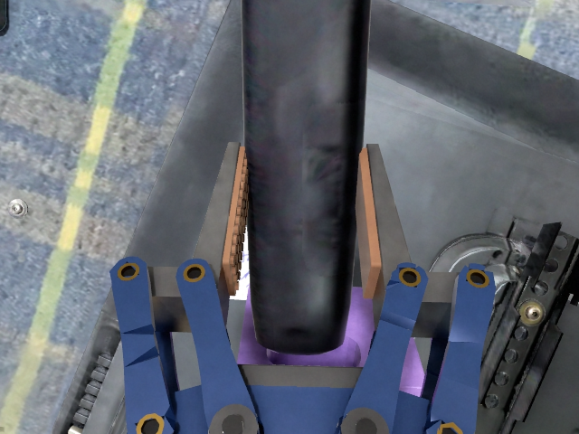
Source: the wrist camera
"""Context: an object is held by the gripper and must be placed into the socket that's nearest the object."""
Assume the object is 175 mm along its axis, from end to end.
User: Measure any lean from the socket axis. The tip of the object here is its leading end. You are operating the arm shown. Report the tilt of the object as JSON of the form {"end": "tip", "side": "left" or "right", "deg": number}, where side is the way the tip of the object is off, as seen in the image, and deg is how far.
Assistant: {"end": "tip", "side": "right", "deg": 2.3}

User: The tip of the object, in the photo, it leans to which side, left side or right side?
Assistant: right

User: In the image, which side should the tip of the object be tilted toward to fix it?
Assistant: Left

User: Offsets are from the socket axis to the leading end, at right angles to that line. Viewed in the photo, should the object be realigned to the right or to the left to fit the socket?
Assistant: Right

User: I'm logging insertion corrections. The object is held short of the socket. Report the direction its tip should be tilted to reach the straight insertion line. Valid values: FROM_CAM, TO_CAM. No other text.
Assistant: FROM_CAM

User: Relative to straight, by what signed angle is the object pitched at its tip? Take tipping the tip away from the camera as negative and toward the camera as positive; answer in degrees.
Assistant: +4.6°

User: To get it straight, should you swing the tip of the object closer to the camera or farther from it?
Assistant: farther

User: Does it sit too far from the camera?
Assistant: No.

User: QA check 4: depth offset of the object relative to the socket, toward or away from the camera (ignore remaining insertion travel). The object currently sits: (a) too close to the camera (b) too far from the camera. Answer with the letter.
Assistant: a

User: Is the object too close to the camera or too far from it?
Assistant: Too close
